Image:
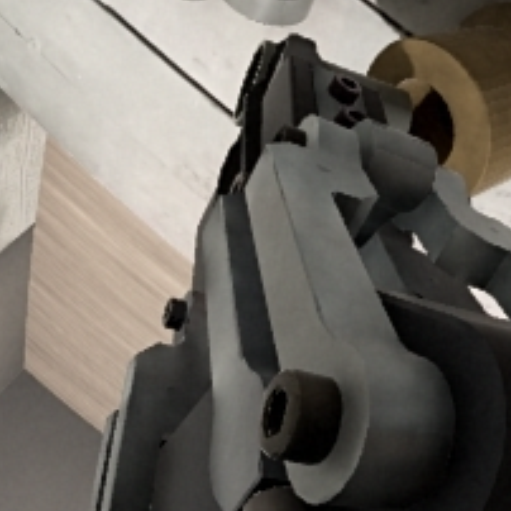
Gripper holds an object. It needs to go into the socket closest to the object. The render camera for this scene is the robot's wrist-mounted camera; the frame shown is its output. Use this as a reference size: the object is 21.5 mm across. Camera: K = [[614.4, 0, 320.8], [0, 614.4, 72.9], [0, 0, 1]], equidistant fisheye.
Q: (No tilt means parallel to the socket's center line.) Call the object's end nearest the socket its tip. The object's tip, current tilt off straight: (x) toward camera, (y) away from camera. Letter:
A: x

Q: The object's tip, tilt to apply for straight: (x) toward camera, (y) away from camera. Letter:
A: y

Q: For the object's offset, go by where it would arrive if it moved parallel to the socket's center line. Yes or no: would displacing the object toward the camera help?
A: Yes

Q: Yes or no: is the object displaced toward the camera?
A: No

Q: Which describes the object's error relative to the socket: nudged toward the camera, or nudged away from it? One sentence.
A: It's nudged away from the camera.

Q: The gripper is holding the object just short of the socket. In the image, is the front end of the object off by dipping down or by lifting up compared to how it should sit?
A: down
